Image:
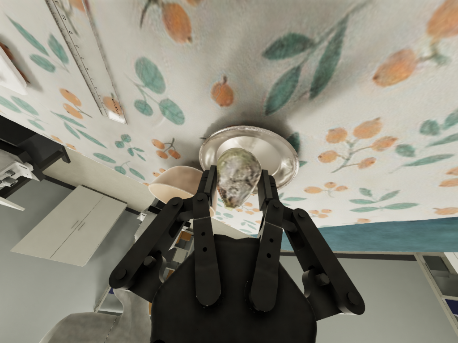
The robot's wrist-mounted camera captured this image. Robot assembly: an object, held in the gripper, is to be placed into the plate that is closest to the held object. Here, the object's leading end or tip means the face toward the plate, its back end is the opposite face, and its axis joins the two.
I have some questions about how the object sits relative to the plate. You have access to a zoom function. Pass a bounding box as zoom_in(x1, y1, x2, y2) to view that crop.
zoom_in(130, 20, 380, 270)
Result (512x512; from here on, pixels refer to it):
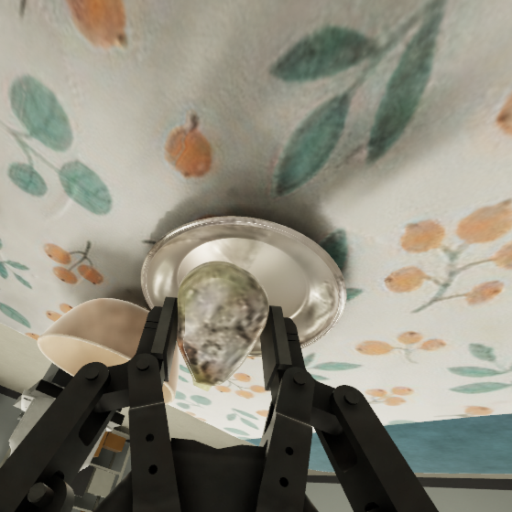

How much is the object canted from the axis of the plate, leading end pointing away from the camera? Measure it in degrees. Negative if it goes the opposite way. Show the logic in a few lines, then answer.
If it were straight, the object would be seen about 55° from end-on
It's seen about 41° from end-on
Its back end leans 55 - 41 = 14° toward the camera, so its leading end points away from the camera
So: 14

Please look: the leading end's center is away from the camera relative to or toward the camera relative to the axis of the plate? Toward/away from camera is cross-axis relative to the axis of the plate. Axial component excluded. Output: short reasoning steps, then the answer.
Leading end at (219, 326), plate at (235, 305)
Gap along the axis ≈ 41.5 mm
Pushed straight in, it lands at (230, 274)
Its miss has a component of 29.1 px toward the camera
Scale that way ≈ 1.0 px/mm
Offset = 29.1 / 1.0 = 29.1 mm
So: Toward

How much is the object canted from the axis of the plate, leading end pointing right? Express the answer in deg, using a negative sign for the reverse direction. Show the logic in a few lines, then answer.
Leading end at (219, 326)
10 mm back along its center line: (219, 339)
If it were straight, that would be at (216, 341)
The difference has a component of 2.4 px right
At about 1.91 px/mm, that's 2.4 / 1.91 = 1.3 mm
Its back end leans asin(1.3 / 10) = 7° that way, so its leading end points left
So: -7

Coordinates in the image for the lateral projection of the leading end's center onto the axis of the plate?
(227, 355)
